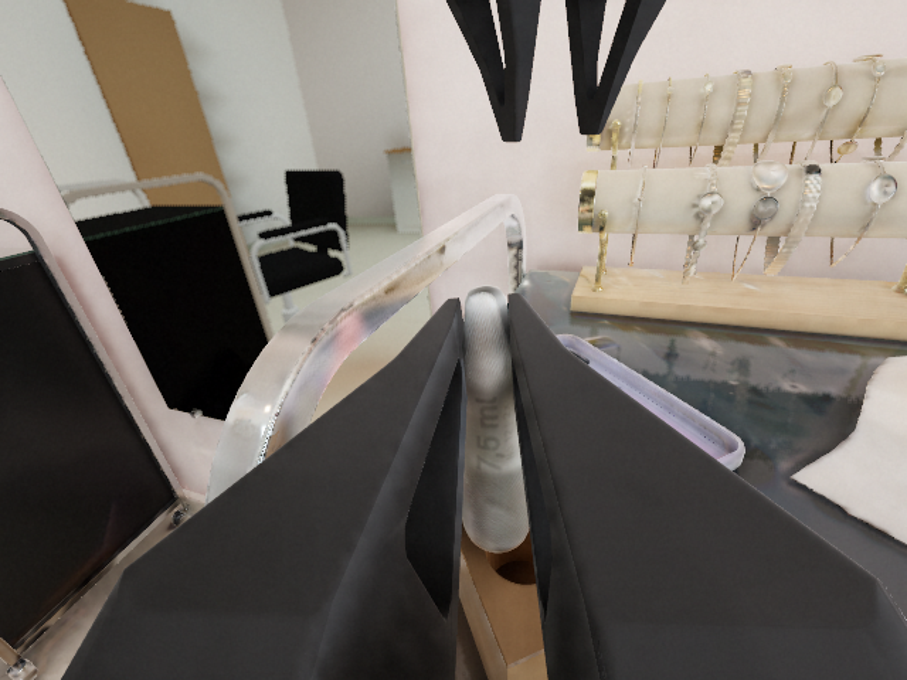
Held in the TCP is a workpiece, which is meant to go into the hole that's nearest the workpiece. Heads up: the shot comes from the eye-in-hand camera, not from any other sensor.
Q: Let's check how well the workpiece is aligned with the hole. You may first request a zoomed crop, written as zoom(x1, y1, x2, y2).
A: zoom(360, 250, 710, 600)
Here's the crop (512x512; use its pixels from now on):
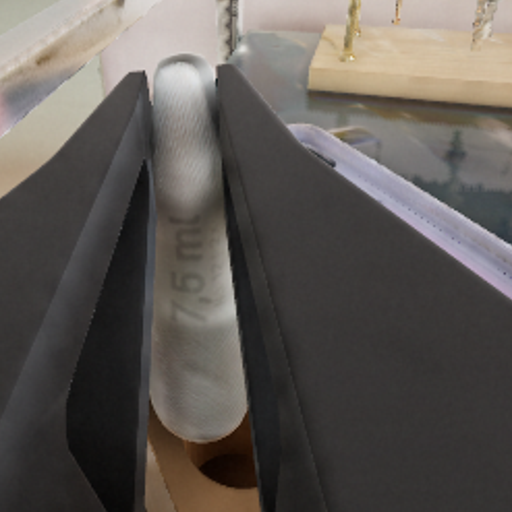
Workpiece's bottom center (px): (200, 400)
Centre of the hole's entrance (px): (237, 433)
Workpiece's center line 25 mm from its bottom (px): (196, 332)
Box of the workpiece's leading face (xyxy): [155, 360, 246, 446]
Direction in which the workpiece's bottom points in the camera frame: [0.10, 0.82, 0.56]
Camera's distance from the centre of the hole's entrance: 14.7 cm
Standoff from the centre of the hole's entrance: 1.3 mm
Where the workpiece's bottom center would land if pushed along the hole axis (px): (200, 404)

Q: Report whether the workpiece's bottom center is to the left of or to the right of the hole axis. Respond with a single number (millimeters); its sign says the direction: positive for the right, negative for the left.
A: -8.1

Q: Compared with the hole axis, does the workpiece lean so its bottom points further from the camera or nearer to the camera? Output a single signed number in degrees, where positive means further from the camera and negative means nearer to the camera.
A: 7

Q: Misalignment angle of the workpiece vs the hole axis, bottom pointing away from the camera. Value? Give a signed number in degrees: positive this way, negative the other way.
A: 7

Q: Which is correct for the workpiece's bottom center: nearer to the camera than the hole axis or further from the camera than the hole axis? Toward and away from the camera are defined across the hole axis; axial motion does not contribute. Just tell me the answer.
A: Further

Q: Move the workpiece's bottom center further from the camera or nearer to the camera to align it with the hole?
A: Nearer
